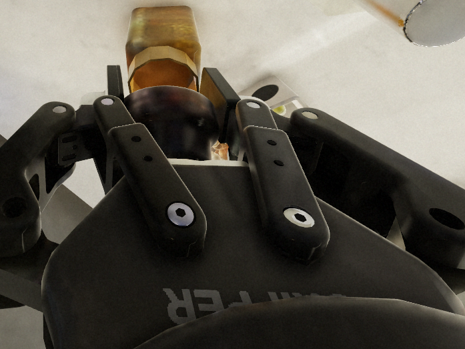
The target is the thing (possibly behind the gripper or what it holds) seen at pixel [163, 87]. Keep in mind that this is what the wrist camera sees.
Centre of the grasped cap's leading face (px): (164, 110)
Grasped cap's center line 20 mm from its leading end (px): (167, 149)
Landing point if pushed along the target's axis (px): (162, 83)

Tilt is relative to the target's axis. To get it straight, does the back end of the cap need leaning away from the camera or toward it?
Toward the camera

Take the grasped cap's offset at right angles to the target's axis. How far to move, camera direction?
3.0 mm away from the camera.

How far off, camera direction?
3.0 mm too close to the camera.

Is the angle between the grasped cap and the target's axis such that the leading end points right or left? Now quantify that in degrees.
Left, 1°
